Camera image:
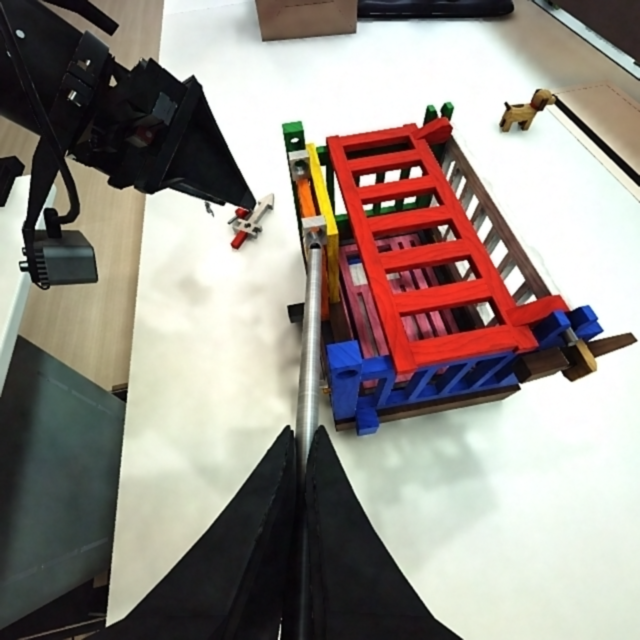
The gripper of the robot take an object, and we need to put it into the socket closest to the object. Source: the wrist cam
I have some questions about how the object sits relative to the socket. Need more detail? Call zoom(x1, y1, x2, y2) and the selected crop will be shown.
zoom(270, 200, 370, 300)
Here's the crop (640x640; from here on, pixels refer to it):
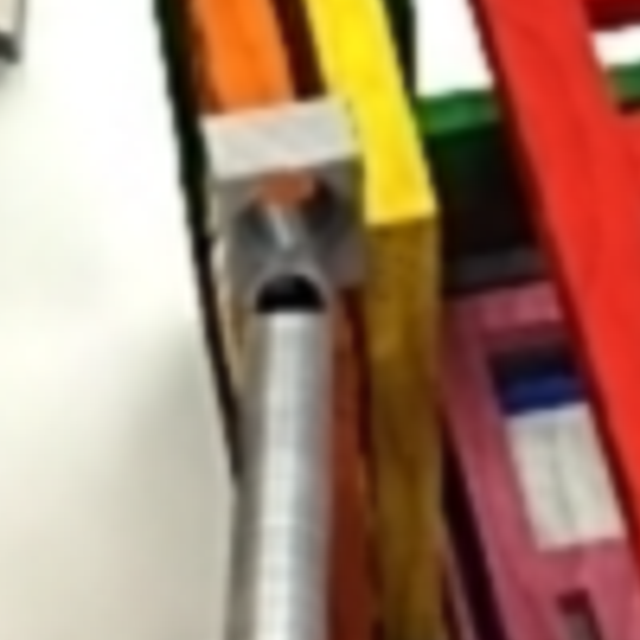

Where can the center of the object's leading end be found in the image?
(292, 268)

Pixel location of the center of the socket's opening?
(293, 221)

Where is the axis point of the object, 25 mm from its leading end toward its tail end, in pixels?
(285, 428)

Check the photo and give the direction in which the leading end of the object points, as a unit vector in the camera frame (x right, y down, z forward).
[0.02, -0.72, 0.69]

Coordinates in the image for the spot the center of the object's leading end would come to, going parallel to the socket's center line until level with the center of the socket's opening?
(288, 247)

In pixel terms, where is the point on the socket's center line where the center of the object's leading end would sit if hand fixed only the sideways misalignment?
(297, 242)

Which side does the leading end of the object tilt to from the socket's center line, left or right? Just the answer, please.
Right

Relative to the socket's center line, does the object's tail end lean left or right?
Left

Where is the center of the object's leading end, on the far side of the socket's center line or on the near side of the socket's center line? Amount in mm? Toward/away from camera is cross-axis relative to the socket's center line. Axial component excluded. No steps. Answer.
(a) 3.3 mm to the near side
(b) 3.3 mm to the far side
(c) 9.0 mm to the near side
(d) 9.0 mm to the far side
b

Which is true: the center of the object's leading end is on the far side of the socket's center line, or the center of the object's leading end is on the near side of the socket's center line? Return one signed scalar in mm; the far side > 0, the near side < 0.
3.3

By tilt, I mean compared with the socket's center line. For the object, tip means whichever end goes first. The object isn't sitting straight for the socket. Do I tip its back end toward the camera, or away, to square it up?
Away
